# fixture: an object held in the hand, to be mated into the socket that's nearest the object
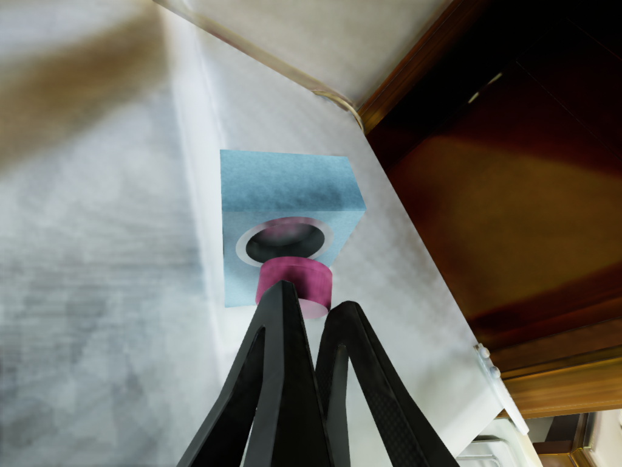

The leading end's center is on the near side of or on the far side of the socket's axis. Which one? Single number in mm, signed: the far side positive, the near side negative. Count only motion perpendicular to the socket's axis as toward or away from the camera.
13.6
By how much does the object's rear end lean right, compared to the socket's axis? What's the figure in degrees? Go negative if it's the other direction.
-15.3
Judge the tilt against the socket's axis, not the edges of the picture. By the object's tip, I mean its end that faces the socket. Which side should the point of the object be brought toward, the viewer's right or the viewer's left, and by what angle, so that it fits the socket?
The viewer's left, 15.3°
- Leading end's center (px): (296, 272)
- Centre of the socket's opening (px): (286, 246)
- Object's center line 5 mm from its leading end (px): (295, 283)
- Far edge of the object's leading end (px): (298, 285)
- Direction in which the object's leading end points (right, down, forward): [0.07, -0.85, 0.53]
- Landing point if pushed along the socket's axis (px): (294, 260)
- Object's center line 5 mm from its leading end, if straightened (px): (298, 283)
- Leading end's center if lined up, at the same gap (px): (288, 259)
